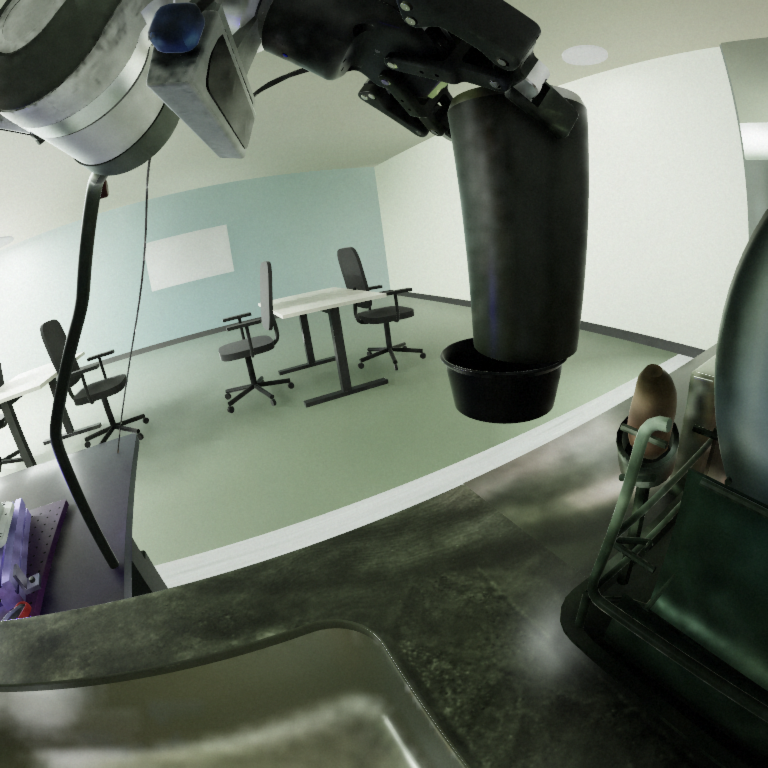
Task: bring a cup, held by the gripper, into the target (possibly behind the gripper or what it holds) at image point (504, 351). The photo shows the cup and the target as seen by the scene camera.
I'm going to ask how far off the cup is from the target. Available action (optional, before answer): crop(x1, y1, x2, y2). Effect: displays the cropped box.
crop(310, 80, 710, 480)
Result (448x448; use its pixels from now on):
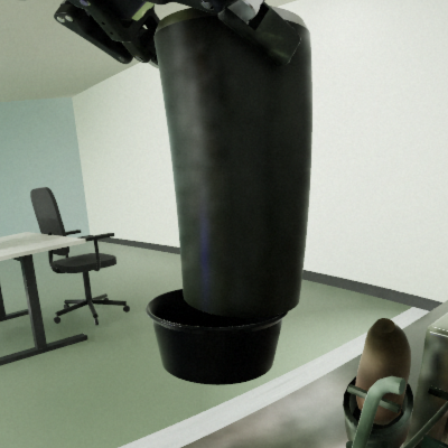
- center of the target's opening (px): (217, 304)
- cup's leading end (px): (241, 295)
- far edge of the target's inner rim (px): (218, 286)
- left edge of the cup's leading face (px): (183, 294)
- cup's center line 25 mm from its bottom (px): (241, 255)
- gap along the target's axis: 3 mm
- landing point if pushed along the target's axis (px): (241, 301)
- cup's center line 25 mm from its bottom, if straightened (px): (240, 254)
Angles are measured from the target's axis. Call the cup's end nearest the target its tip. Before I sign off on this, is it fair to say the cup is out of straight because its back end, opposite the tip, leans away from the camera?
No
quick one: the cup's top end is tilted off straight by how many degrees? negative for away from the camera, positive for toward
+3°
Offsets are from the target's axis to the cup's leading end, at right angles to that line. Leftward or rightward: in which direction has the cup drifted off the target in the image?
Rightward
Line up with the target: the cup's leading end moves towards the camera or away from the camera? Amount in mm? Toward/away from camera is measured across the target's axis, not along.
Can't tell exactly from this view: probably between 10 mm towards and 0 mm. I'd look again from closer, or from another side.
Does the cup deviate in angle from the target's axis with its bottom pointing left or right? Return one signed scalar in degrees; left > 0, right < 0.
2
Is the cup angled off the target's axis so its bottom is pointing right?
no
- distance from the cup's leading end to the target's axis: 16 mm
